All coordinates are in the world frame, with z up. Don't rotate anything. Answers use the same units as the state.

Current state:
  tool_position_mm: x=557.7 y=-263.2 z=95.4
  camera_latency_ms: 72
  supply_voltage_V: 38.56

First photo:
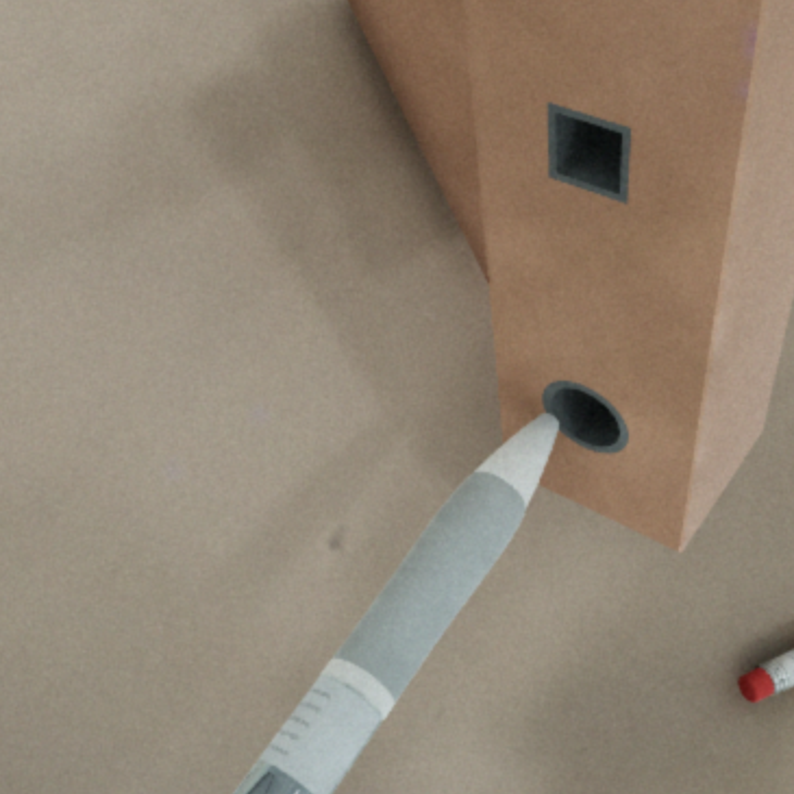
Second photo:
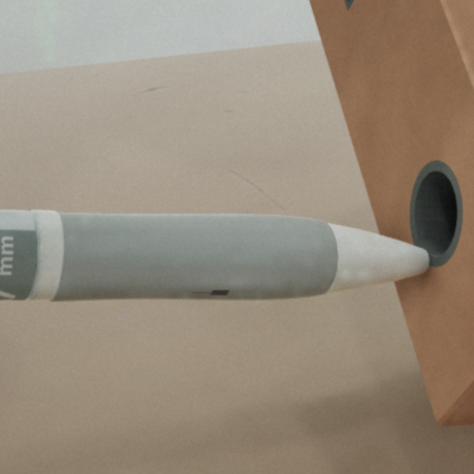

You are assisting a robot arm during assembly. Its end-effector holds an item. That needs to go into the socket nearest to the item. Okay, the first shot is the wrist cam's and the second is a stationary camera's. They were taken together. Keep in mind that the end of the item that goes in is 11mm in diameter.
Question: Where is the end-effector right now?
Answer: x=557.7 y=-263.2 z=95.4
